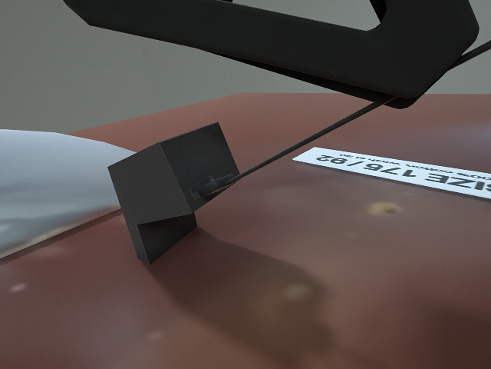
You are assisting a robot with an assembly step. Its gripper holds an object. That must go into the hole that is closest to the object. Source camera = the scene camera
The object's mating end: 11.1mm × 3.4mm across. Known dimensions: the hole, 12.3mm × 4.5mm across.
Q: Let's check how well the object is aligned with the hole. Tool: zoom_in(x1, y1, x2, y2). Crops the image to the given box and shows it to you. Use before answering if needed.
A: zoom_in(170, 110, 320, 260)
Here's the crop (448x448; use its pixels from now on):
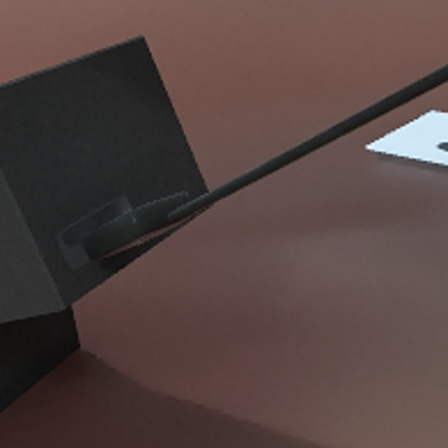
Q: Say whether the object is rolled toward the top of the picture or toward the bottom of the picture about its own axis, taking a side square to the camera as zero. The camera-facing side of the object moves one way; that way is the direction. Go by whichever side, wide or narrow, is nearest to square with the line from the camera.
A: Up
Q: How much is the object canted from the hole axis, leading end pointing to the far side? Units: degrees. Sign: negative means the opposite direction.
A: 5
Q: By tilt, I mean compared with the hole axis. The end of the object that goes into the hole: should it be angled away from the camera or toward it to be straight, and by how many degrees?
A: Toward the camera, 5°
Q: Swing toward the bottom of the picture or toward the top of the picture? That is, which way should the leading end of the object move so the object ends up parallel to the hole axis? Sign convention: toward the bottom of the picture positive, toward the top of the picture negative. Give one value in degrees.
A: -9
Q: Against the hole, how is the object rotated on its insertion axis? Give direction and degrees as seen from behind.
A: Clockwise 9°
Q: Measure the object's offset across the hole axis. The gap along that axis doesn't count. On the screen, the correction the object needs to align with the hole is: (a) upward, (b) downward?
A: (a) upward
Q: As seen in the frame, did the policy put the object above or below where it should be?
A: Below
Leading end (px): [111, 241]
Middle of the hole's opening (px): [99, 231]
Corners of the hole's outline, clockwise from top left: [59, 233], [121, 197], [135, 228], [75, 267]
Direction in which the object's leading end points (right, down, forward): [-0.67, 0.33, 0.66]
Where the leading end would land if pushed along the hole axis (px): [103, 243]
